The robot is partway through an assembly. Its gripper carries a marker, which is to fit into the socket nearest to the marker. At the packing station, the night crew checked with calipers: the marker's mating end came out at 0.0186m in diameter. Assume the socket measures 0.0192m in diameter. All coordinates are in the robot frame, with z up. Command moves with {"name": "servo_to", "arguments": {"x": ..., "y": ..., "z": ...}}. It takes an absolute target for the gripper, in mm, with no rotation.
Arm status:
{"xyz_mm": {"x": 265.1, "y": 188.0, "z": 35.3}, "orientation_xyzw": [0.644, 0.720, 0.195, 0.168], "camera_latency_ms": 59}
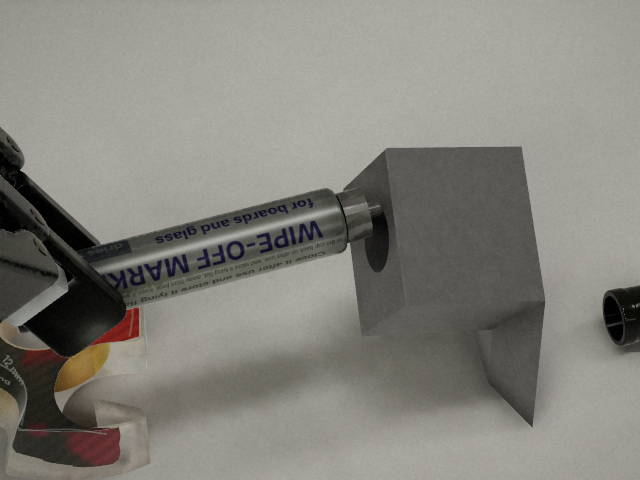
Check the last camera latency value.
59 ms
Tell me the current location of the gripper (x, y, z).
{"x": 265.1, "y": 188.0, "z": 35.3}
